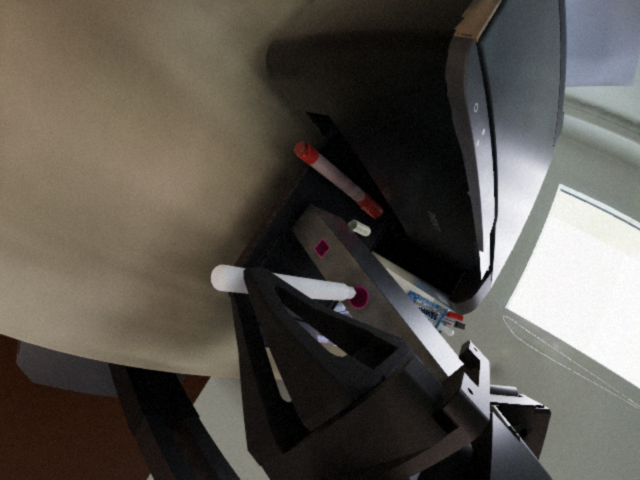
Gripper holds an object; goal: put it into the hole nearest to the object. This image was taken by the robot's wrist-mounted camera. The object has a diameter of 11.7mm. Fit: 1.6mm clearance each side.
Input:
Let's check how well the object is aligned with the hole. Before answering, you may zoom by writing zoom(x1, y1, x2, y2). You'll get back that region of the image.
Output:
zoom(300, 250, 400, 350)
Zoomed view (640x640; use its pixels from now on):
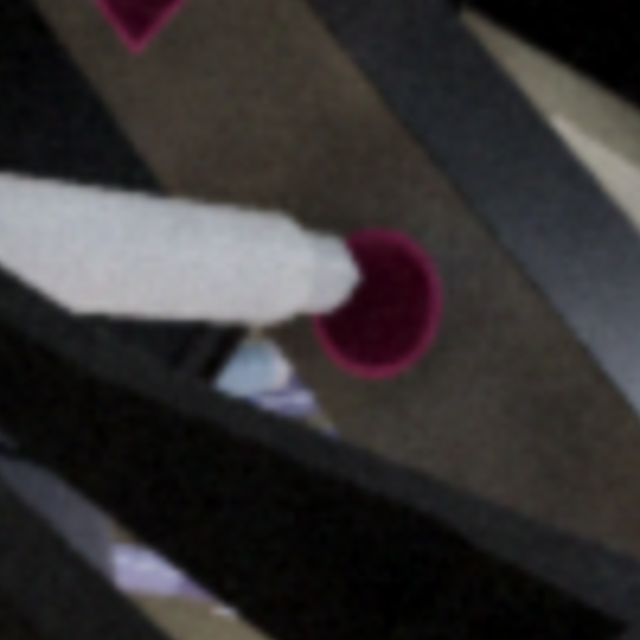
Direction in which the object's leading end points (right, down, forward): [0.61, 0.19, 0.77]
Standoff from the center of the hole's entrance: 0.9 mm
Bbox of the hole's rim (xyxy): [318, 237, 432, 368]
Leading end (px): (353, 276)
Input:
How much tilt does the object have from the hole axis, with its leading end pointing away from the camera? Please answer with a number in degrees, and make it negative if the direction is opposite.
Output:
0.2
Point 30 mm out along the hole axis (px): (224, 290)
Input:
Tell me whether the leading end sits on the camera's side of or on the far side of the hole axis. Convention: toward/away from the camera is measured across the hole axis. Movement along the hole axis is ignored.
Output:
Far side
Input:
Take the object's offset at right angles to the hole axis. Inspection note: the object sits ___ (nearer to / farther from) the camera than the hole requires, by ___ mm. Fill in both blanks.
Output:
Farther from, 2.6 mm
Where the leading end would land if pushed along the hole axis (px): (357, 276)
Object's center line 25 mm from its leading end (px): (229, 264)
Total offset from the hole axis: 3.8 mm
